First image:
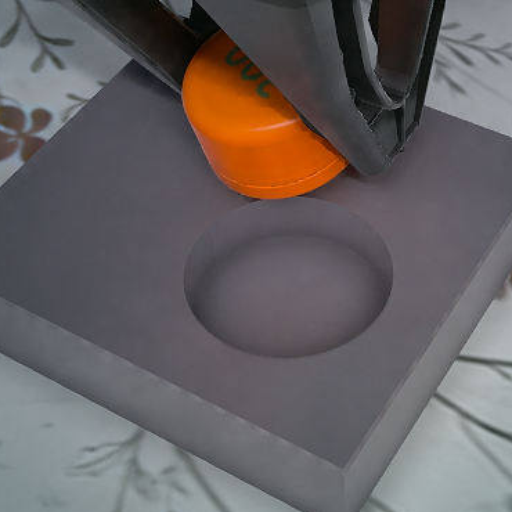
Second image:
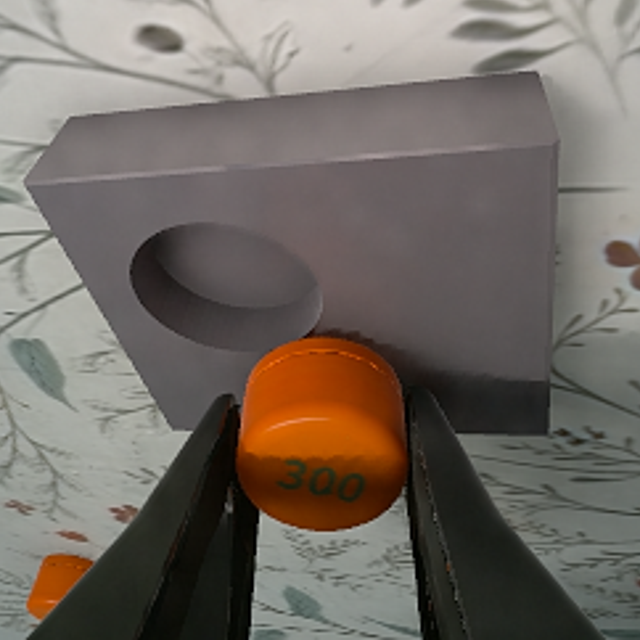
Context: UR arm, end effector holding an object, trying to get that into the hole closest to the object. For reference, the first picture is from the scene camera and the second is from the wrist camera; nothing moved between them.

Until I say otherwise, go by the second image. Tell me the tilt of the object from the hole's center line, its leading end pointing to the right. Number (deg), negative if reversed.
-3
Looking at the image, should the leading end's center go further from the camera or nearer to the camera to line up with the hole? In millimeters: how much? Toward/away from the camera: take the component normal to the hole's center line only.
nearer, 17.7 mm
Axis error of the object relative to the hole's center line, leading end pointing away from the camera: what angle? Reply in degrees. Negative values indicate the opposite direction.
14
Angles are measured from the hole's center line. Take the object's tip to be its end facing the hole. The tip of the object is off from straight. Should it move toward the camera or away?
toward
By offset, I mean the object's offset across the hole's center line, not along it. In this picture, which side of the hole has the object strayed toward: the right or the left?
It has strayed toward the right.
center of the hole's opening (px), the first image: (288, 272)
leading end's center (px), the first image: (286, 132)
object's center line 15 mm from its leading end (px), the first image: (263, 78)
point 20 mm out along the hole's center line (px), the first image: (282, 192)
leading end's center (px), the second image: (323, 397)
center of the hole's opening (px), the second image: (225, 293)
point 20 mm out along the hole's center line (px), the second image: (197, 392)
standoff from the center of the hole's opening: 6.4 mm
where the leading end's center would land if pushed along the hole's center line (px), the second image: (326, 368)
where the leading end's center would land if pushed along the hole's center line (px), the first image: (287, 157)
